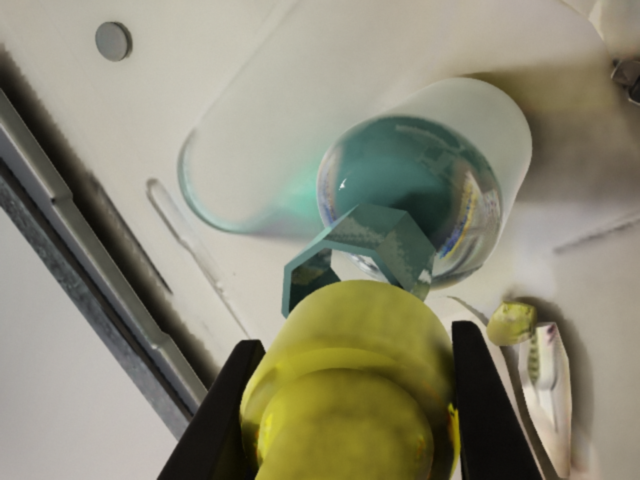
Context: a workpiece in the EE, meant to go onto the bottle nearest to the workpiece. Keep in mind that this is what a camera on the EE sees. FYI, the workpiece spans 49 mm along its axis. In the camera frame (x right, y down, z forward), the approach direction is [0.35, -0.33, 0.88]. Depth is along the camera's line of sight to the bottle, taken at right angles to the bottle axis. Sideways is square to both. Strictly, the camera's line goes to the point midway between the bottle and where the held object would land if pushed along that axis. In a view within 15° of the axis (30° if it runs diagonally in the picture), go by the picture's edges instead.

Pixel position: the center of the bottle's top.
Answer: (342, 304)

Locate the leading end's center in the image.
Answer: (365, 364)

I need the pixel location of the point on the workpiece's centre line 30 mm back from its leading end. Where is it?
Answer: (339, 466)

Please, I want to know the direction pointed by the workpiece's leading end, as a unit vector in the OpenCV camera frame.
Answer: [0.16, -0.23, 0.96]

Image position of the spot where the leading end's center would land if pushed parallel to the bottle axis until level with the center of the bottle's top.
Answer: (380, 339)

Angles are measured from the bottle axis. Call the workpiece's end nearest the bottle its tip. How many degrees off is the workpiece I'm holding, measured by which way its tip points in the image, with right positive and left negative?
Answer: -5.9°

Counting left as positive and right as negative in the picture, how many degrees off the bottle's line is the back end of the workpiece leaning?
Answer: -5.9°

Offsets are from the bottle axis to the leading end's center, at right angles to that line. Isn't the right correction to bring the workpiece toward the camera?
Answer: Yes

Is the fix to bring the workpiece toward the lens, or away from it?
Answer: Toward the lens, 1.3 mm.

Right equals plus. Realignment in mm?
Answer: -8.7 mm

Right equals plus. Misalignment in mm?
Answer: 8.7 mm

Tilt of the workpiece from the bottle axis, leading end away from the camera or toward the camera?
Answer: Away

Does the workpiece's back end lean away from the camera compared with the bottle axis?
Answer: No
